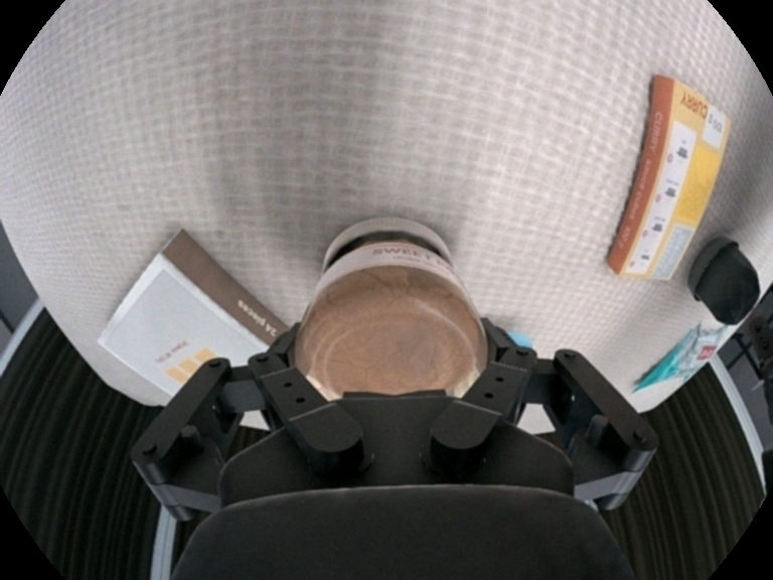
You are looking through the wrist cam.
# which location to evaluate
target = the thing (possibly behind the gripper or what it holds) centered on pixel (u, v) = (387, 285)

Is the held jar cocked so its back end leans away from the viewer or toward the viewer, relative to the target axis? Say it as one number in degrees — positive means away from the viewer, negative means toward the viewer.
-15
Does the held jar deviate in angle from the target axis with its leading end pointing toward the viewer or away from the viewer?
Away
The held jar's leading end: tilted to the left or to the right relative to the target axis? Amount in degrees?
0°
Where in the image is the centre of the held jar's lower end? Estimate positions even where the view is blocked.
[390, 301]
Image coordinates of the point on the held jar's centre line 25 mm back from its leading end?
[390, 325]
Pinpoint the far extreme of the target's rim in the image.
[389, 326]
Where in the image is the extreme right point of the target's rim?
[449, 283]
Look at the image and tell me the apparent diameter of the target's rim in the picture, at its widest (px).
125
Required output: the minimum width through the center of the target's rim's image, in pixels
95
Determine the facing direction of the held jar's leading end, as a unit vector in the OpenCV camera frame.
[0.00, -0.46, 0.89]
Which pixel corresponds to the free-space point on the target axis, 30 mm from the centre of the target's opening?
[388, 321]
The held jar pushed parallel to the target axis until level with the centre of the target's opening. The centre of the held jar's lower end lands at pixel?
[389, 284]
